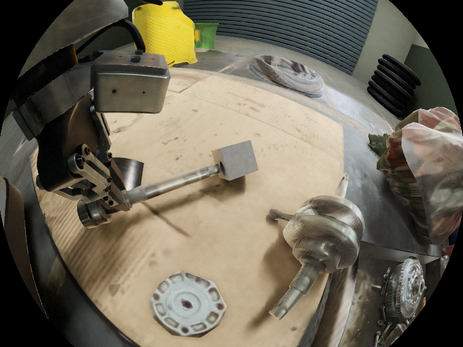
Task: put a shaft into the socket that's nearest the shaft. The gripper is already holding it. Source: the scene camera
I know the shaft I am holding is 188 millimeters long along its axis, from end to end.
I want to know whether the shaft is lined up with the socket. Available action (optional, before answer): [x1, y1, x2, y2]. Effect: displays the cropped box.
[170, 130, 270, 230]
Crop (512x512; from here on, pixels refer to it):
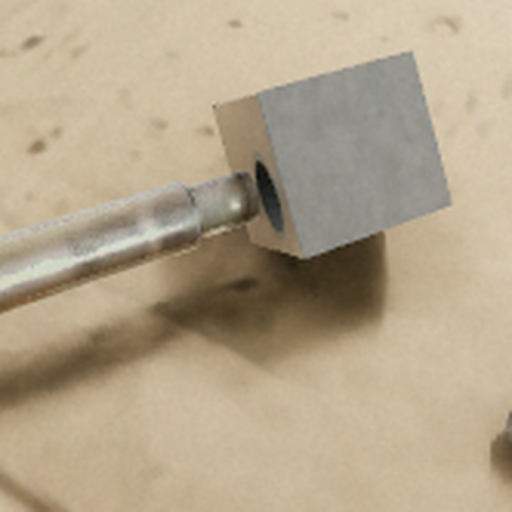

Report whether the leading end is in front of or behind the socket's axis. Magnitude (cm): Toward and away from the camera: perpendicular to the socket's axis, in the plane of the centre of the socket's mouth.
Can't tell exactly from this view: probably between 0.70 cm in front and 0.40 cm behind. I'd look again from closer, or from another side.

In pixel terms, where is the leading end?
(252, 194)

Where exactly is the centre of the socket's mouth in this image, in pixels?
(269, 196)

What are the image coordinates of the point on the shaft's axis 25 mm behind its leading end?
(154, 225)

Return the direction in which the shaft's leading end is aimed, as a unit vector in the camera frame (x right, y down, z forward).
[0.89, -0.29, 0.35]

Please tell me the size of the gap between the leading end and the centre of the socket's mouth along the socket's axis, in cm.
0.36 cm

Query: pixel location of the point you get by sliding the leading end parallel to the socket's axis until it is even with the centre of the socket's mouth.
(265, 190)

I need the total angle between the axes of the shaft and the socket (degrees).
1.6°
